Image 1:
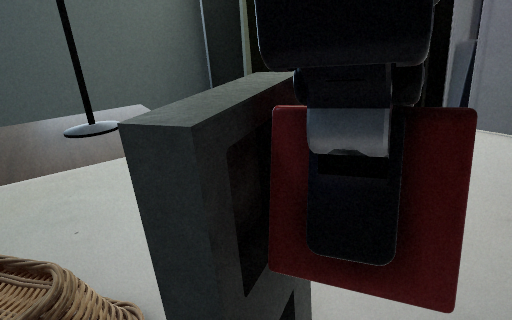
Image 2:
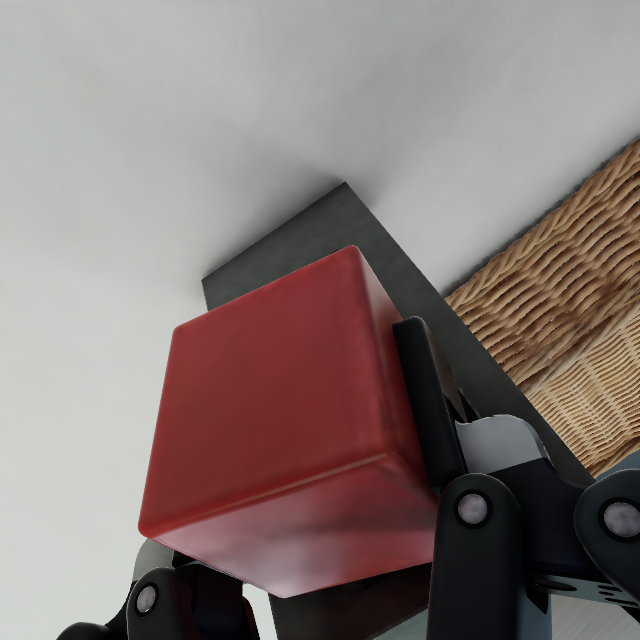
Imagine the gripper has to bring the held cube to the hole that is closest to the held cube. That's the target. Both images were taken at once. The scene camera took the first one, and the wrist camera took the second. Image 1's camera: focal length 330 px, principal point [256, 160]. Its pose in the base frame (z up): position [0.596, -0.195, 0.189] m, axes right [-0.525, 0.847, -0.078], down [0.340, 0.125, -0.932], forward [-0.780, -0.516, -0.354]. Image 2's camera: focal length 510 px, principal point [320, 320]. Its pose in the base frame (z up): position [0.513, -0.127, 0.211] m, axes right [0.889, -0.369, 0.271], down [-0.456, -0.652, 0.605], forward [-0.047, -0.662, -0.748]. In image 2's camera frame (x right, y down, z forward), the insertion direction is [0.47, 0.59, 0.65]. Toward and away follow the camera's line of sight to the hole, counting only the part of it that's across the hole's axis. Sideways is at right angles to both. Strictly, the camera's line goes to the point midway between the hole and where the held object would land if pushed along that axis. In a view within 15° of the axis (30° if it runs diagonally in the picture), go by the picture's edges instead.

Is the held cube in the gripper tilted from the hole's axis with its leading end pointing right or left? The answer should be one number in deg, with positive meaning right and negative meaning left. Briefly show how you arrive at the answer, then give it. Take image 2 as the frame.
Leading end at [362, 473]
30 mm back along its center line: [304, 418]
If it were straight, that would be at [304, 418]
The difference has a component of 0.1 px right
At about 4.67 px/mm, that's 0.1 / 4.67 = 0.0 mm
Its back end leans asin(0.0 / 30) = 0° that way
Answer: 0
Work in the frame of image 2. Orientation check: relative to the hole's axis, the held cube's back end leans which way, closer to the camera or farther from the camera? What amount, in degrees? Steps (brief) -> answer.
If it were straight, the held cube would be seen about 34° from end-on
It's seen about 34° from end-on
Its back end leans 34 - 34 = 0°
Answer: 0°
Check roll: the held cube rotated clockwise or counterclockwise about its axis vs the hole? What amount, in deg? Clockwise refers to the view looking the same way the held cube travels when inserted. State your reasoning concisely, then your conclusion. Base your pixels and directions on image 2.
Across its leading end, its midline runs from [279, 499] to [455, 444]
Matched to the hole, that would run from [282, 522] to [445, 423]
So it's rolled about 15° clockwise
Answer: 15° clockwise
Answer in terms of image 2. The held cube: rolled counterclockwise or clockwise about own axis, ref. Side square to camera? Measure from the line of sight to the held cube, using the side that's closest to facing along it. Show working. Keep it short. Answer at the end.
Across its leading end, its midline runs from [279, 499] to [455, 444]
Square to the camera, that would run from [296, 550] to [424, 401]
So it's rolled about 35° clockwise
Answer: Clockwise
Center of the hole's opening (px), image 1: [269, 192]
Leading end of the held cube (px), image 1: [295, 177]
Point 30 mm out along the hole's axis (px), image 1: [358, 204]
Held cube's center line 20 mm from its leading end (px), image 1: [352, 183]
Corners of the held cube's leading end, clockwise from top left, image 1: [270, 105], [316, 107], [311, 223], [265, 272]
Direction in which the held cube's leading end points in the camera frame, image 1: [-0.90, -0.08, 0.42]
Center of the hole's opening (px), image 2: [394, 458]
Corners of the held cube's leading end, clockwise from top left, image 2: [278, 421], [432, 364], [485, 550], [281, 601]
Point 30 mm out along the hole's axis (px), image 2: [344, 404]
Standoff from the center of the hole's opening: 6.8 mm
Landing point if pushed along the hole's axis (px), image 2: [373, 483]
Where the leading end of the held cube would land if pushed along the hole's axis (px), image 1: [277, 175]
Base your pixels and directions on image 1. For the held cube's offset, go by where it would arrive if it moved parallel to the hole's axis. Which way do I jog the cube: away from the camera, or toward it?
toward
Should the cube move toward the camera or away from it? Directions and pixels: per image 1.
toward
